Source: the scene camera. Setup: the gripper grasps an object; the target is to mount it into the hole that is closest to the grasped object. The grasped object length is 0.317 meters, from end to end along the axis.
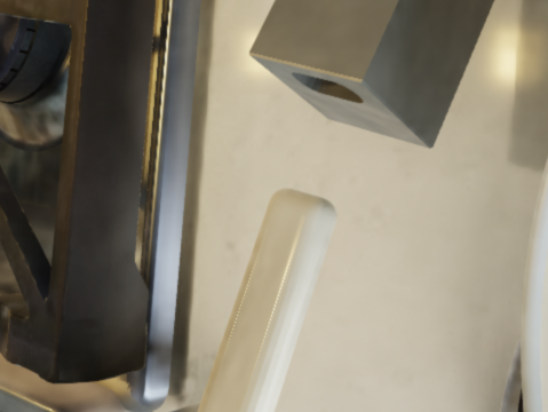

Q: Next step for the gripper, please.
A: Tilt the object's back end 7.0 degrees left and 3.3 degrees toward the camera, pivoting on its leading end. Shift the object 5.5 mm left and 4.8 mm toward the camera. Then slide it straight in.
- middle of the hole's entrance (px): [327, 87]
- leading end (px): [308, 193]
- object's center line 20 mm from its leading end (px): [277, 288]
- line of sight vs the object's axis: 87.8 degrees
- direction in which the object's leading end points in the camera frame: [0.30, -0.94, 0.17]
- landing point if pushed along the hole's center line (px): [348, 103]
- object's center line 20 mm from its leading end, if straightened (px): [266, 284]
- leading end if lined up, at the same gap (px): [284, 180]
